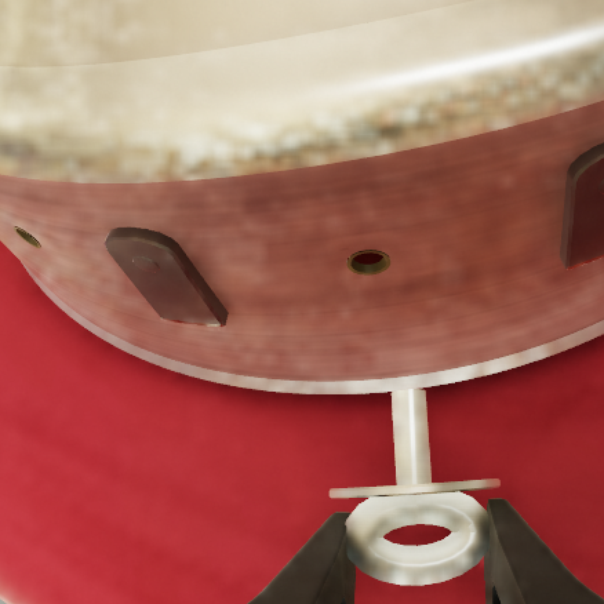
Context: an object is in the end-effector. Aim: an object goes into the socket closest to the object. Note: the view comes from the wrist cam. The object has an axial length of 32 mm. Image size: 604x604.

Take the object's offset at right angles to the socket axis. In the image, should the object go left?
Yes
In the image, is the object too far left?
No
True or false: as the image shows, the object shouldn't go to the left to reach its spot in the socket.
False
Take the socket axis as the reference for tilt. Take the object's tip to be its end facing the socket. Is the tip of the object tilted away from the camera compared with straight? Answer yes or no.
no
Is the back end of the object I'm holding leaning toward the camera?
No.
